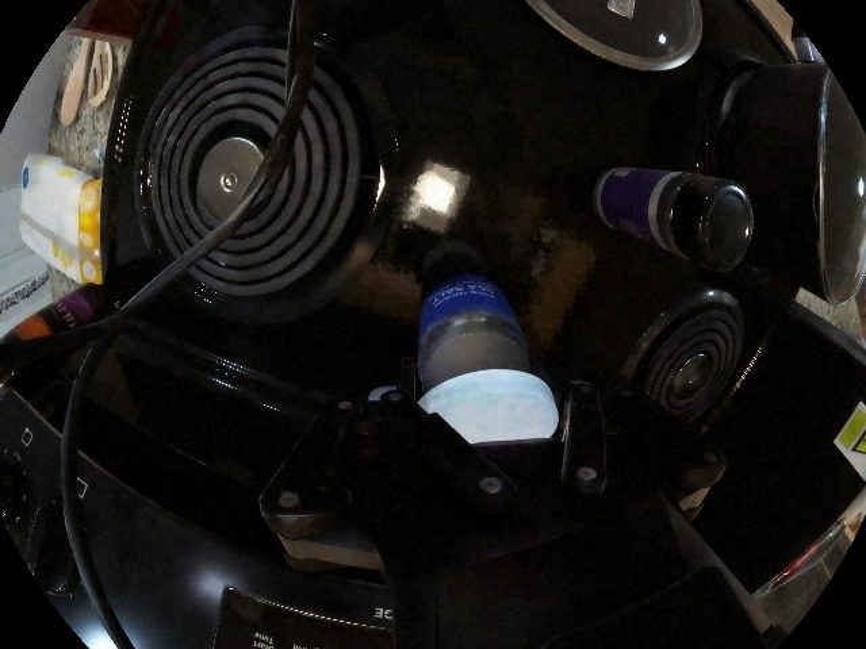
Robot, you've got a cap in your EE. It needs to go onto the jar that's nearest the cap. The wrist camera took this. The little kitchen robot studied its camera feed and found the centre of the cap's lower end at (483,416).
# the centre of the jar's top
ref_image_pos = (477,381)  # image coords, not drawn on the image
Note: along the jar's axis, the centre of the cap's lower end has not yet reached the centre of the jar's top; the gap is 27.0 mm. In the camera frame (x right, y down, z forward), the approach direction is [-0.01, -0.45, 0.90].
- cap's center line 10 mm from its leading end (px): (486,435)
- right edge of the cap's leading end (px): (552,401)
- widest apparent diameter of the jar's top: 110 px
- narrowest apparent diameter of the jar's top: 87 px
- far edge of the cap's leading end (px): (489,448)
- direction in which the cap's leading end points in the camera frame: [-0.05, -0.64, 0.77]
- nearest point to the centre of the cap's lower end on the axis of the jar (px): (484,416)
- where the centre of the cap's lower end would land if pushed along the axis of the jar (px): (476,382)
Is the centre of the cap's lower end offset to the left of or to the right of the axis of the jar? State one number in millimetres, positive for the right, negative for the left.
-0.6
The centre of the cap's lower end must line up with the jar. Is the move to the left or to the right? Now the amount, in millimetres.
0.6 mm right
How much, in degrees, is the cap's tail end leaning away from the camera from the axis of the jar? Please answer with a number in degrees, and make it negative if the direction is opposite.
+13
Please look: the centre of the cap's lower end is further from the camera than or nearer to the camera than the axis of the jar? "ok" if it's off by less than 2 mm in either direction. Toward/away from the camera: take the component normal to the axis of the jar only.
ok
